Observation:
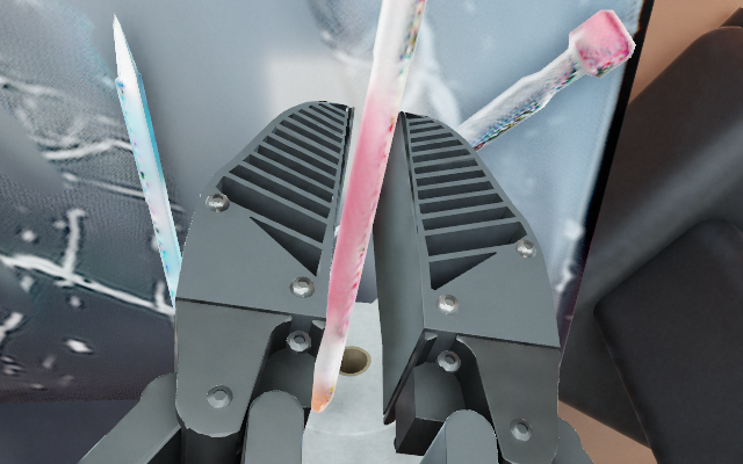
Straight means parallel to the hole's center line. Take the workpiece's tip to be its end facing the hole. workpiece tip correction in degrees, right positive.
12

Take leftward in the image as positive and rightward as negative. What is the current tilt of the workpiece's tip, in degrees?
12°

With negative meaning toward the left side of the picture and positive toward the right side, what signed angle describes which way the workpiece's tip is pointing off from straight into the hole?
-12°

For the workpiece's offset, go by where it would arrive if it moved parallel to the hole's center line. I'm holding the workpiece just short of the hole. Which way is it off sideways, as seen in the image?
Left.

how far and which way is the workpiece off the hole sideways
10.4 mm left

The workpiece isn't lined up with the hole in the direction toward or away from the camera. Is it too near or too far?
Too near

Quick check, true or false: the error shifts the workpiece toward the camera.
True

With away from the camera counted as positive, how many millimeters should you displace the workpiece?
20.0 mm

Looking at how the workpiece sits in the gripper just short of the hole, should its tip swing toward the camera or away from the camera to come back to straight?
Its tip should swing 6° away from the camera.

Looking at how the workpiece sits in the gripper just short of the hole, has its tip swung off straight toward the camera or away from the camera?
Its tip has swung 6° toward the camera.

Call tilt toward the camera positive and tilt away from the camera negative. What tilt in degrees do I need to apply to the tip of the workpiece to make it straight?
-6°
